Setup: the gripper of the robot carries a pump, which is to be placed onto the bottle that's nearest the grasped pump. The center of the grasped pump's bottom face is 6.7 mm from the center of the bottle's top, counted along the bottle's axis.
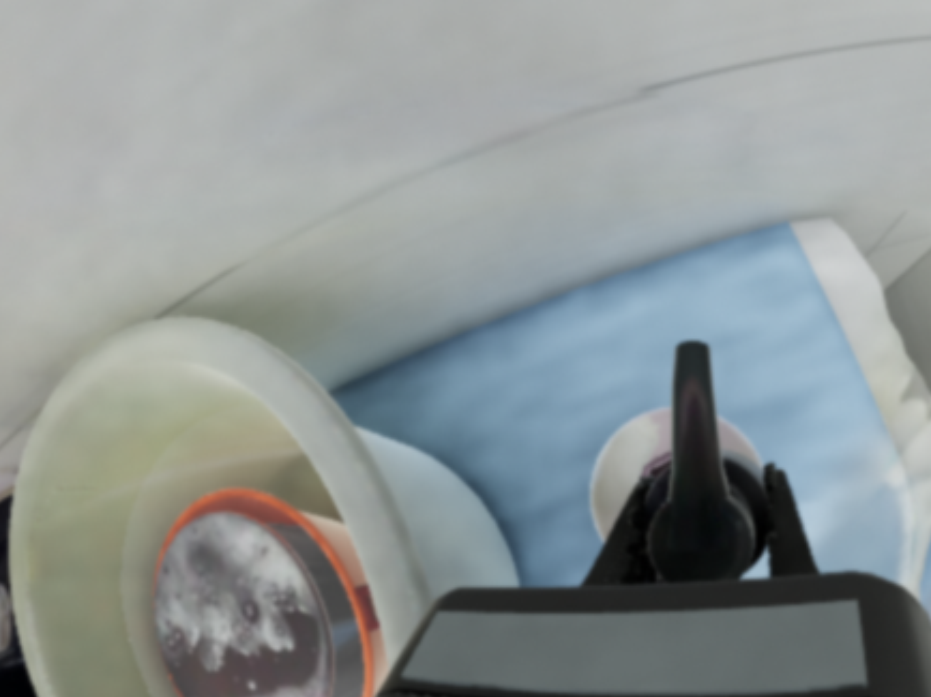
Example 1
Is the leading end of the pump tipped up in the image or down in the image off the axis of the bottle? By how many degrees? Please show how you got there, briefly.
Leading end at (717, 509)
30 mm back along its center line: (697, 531)
If it were straight, that would be at (729, 516)
The difference has a component of 15.5 px down in the image
At about 4.86 px/mm, that's 15.5 / 4.86 = 3.2 mm
Its rear end leans asin(3.2 / 30) = 6° that way, so its leading end points up in the image
=> Up, 6 degrees

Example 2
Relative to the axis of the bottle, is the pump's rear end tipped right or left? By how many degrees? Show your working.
Leading end at (717, 509)
30 mm back along its center line: (697, 531)
If it were straight, that would be at (729, 516)
The difference has a component of 31.2 px left
At about 4.87 px/mm, that's 31.2 / 4.87 = 6.4 mm
Its rear end leans asin(6.4 / 30) = 12° that way, so its leading end points right
=> Left, 12 degrees

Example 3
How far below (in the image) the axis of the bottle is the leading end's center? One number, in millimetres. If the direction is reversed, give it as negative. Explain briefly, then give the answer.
Leading end at (717, 509), bottle at (681, 495)
Gap along the axis ≈ 6.7 mm
Pushed straight on, it lands at (714, 508)
Its miss has a component of 12.7 px down in the image
Scale that way ≈ 3.77 px/mm
Offset = 12.7 / 3.77 = 3.4 mm
=> 3.4
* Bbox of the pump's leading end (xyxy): [658, 449, 776, 567]
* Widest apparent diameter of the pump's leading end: 121 px
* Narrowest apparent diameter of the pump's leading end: 117 px
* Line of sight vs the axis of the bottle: 2 degrees
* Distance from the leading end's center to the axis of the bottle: 9.4 mm
